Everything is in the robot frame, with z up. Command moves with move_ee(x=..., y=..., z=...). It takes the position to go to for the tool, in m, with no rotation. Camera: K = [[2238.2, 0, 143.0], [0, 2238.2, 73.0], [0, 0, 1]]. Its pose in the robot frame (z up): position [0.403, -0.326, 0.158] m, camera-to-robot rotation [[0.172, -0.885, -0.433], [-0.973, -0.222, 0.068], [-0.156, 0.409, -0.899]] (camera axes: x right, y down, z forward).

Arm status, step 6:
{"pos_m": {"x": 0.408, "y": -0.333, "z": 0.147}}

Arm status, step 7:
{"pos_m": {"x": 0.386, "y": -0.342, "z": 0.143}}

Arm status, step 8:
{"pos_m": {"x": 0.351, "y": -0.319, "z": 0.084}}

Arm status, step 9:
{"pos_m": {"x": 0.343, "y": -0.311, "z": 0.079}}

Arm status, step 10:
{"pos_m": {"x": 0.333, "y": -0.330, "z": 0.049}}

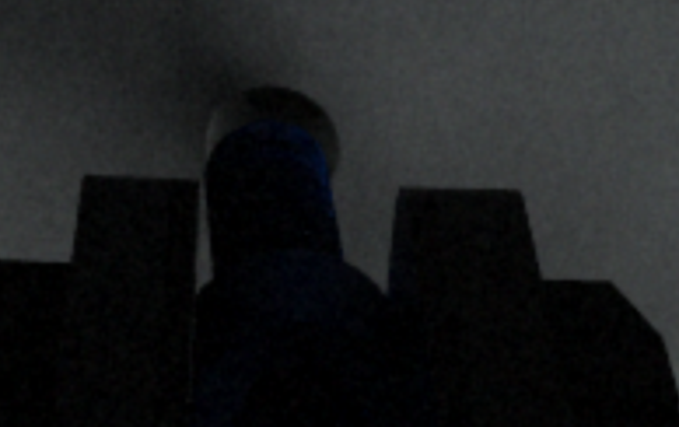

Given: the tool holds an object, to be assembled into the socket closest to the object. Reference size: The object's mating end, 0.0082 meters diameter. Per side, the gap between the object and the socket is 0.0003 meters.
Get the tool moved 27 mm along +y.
move_ee(x=0.333, y=-0.303, z=0.049)
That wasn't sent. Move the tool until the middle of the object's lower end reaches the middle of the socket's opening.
move_ee(x=0.333, y=-0.330, z=0.044)
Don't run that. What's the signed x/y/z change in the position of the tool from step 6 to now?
{"x": -0.075, "y": 0.003, "z": -0.098}
